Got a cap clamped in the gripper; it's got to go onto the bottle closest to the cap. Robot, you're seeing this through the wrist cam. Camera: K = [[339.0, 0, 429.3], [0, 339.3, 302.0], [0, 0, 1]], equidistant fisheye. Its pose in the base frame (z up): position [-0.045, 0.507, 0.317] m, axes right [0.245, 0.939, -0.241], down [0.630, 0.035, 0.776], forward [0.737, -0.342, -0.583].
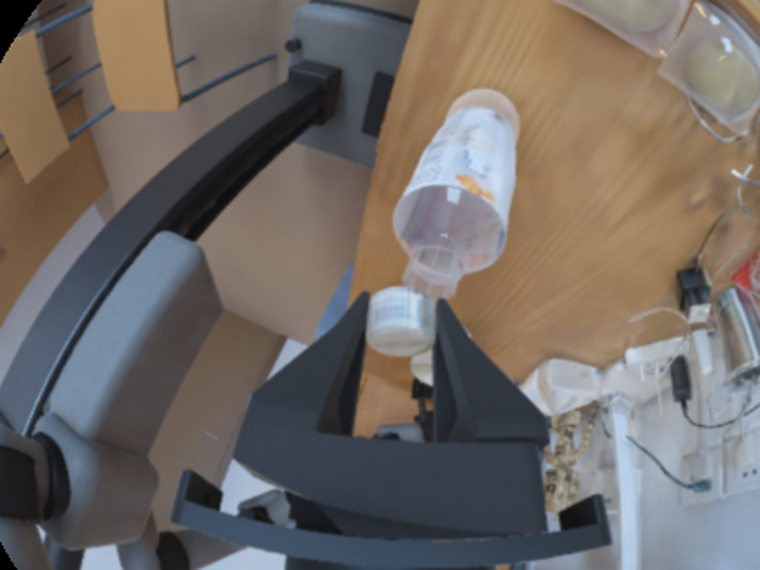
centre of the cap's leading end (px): x=402, y=304
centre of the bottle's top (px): x=427, y=287
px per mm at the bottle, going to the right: 2.3
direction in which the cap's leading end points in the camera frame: [-0.01, -0.82, 0.57]
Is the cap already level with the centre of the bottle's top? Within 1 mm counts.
no
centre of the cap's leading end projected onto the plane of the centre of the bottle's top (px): x=407, y=289
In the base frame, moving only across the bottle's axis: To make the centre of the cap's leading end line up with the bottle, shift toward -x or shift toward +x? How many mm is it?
1.7 mm -x
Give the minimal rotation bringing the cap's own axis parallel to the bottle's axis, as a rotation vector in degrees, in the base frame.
[14, -6, 0]
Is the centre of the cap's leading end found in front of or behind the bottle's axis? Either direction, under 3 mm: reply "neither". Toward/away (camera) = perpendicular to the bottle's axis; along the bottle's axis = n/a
behind
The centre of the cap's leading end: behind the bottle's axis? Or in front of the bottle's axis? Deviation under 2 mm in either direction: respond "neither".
behind
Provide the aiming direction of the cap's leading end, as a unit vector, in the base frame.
[-0.10, -0.24, -0.97]
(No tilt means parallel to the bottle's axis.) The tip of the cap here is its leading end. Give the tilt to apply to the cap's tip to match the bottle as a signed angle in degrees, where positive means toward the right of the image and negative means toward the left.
+15°
